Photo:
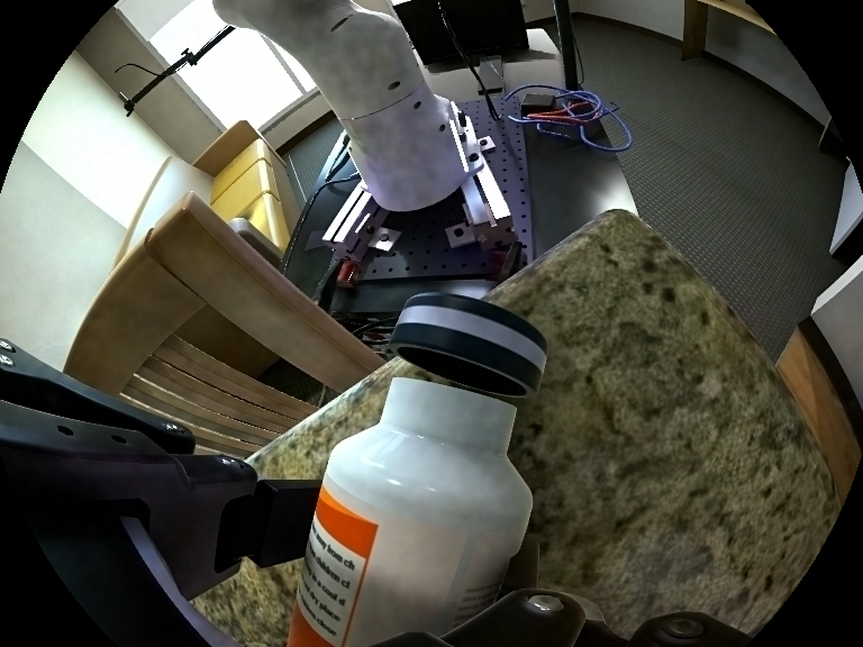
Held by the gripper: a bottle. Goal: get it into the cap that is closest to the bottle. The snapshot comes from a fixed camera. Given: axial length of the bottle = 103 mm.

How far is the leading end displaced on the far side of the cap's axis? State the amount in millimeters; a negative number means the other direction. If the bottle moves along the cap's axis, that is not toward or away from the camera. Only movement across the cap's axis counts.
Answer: -1.1
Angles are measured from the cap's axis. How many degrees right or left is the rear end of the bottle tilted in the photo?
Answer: 5° right.
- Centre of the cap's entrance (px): (461, 374)
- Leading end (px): (454, 395)
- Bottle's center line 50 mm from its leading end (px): (402, 576)
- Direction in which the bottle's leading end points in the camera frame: [0.26, -0.92, 0.31]
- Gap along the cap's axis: 6.0 mm
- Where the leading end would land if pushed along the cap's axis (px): (462, 373)
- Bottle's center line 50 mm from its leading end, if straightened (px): (386, 569)
